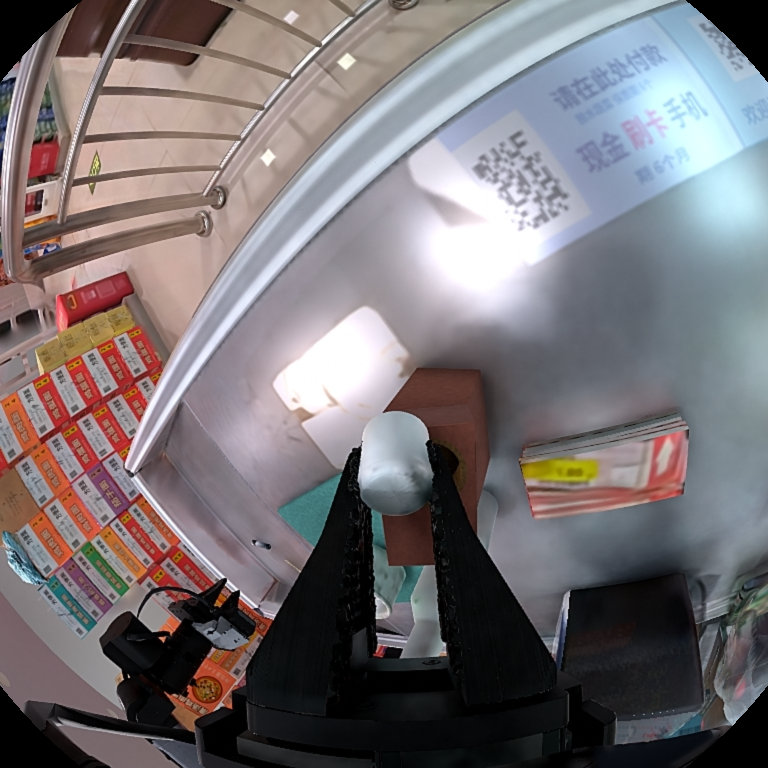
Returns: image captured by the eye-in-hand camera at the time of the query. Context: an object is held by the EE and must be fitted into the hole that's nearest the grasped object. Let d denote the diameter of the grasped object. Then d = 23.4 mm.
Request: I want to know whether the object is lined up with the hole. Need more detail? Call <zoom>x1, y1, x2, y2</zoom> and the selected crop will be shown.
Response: <zoom>260, 310, 520, 570</zoom>
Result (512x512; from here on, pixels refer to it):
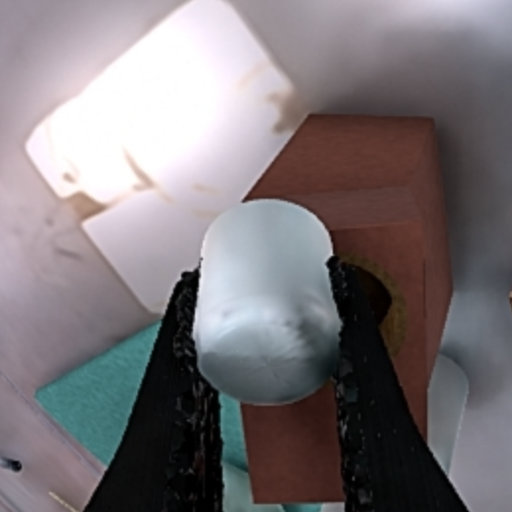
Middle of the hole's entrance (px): (332, 322)
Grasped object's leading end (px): (267, 253)
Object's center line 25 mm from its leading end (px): (267, 353)
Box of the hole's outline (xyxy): [268, 261, 396, 378]
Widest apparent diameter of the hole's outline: 129 px
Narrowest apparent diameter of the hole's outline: 117 px
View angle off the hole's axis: 24°
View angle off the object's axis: 38°
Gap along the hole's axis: 7.3 mm
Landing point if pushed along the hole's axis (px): (271, 242)

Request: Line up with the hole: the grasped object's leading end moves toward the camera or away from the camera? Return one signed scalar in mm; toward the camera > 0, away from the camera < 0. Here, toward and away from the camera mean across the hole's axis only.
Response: -13.8

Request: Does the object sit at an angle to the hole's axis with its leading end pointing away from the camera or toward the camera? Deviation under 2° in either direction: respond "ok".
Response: Toward

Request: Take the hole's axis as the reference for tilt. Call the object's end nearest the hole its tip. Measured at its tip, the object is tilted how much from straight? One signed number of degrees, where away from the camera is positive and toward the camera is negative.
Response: -18°

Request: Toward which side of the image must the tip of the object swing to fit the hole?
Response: Right

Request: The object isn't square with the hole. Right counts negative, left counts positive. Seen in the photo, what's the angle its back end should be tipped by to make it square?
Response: 10°
